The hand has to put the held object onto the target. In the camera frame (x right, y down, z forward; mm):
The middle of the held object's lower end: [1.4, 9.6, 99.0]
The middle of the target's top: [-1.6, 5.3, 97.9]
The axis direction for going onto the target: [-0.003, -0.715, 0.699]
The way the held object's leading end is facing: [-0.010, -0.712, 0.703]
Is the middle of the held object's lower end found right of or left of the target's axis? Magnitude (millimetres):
right, 3 mm
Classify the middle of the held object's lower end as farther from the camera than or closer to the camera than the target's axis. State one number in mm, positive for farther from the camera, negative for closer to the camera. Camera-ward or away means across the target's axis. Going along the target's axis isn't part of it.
4
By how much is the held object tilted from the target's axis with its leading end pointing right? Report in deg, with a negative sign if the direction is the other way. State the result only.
0
